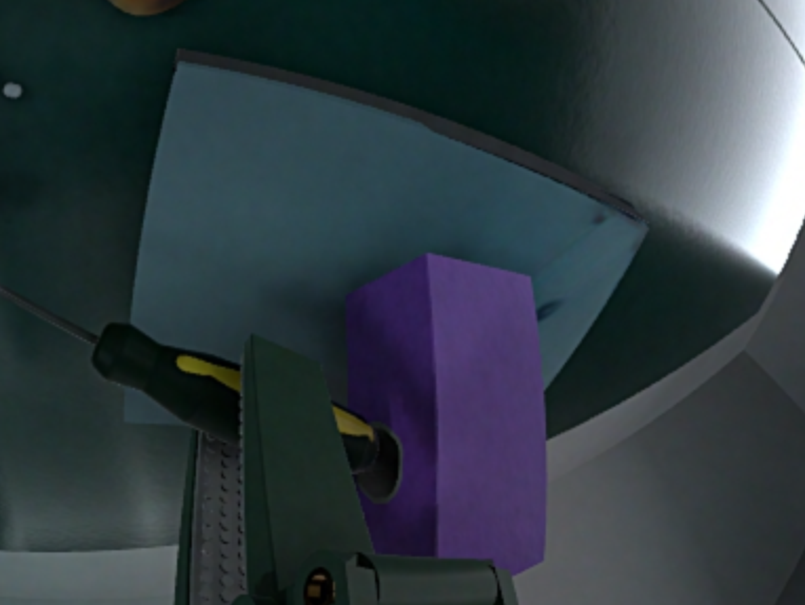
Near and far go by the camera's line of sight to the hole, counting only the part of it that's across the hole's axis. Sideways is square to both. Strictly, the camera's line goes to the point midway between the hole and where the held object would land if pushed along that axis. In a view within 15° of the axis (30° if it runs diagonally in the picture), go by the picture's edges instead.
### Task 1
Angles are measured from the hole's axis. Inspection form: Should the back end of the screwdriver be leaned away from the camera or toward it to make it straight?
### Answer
The back end should be leaned 8.3° away from the camera.
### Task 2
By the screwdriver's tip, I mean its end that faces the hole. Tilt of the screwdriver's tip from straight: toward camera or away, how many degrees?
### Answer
Away, 8.3°
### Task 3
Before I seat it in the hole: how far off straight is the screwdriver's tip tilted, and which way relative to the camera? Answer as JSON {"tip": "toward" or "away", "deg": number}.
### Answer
{"tip": "away", "deg": 8.3}
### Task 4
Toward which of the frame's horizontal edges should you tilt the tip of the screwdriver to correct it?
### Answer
Toward the top edge
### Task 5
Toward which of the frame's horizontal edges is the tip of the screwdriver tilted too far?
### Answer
Toward the bottom edge
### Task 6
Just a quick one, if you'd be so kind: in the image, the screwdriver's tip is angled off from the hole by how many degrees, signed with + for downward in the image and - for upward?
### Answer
+17.7°
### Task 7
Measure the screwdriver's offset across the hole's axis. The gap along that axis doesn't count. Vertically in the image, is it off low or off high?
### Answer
High
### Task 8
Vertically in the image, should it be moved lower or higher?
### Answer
Lower
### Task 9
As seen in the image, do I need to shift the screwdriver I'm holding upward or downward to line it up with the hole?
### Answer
downward
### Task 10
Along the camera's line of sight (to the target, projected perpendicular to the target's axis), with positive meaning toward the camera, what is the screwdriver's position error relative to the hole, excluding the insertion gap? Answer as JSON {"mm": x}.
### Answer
{"mm": 6.6}
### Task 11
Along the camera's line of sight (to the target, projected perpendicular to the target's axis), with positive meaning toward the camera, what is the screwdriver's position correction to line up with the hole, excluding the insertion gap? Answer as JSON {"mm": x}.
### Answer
{"mm": -6.6}
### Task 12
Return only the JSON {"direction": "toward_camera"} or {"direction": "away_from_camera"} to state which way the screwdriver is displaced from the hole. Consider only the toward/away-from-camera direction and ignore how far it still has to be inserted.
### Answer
{"direction": "toward_camera"}
